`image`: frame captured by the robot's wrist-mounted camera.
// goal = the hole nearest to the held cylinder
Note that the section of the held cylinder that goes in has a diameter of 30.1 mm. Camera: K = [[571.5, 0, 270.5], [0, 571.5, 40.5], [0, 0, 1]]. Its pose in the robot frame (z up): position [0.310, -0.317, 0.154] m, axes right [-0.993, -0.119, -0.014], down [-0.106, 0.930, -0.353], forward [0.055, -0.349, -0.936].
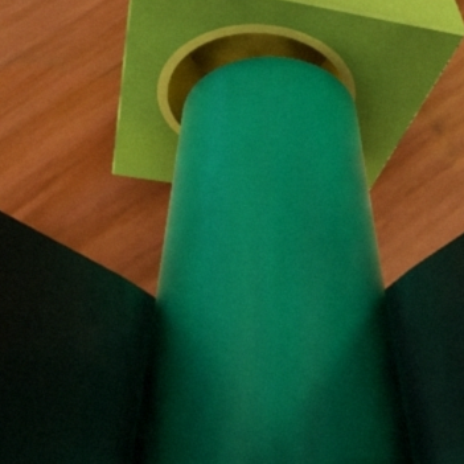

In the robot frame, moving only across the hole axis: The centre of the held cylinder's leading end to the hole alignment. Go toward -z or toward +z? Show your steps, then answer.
Move to the right ≈ -2.3 mm, along [-0.99, -0.10, -0.03]
Move further from the camera ≈ -2.1 mm, along [-0.02, 0.47, -0.88]
z: -2.3 × -0.03 + -2.1 × -0.88 = 1.9 mm
Final answer: +z

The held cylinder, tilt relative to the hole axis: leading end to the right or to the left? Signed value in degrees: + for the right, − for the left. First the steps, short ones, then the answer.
Leading end at (269, 116)
30 mm back along its center line: (269, 287)
If it were straight, that would be at (267, 286)
The difference has a component of 2.1 px to the right
At about 7.46 px/mm, that's 2.1 / 7.46 = 0.3 mm
Its tail end leans asin(0.3 / 30) = 1° that way, so its leading end points to the left
Final answer: -1

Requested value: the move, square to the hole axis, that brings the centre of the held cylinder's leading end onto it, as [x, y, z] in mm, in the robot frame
[2.4, -0.8, 1.9]

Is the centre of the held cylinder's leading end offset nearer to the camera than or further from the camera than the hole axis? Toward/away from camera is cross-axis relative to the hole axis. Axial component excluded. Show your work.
Leading end at (269, 116), hole at (256, 100)
Gap along the axis ≈ 1.6 mm
Pushed straight in, it lands at (269, 109)
Its miss has a component of 8.2 px further from the camera
Scale that way ≈ 3.89 px/mm
Offset = 8.2 / 3.89 = 2.1 mm
Final answer: Further

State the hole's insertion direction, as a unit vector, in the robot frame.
[0.11, -0.88, -0.47]

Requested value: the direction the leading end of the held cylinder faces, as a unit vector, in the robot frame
[0.12, -0.88, -0.46]

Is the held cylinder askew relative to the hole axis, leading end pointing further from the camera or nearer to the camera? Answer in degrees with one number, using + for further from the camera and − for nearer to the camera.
-1

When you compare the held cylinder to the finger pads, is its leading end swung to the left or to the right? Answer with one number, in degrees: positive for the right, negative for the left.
1

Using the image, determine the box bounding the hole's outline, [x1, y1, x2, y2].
[167, 32, 344, 156]

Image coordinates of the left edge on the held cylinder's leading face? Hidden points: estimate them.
(183, 115)

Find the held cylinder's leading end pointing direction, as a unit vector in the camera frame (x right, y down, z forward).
[0.00, -0.67, 0.74]

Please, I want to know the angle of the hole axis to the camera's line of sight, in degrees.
47°

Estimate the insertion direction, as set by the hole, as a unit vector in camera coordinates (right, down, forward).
[0.01, -0.66, 0.75]

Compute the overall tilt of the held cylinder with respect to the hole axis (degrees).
1°
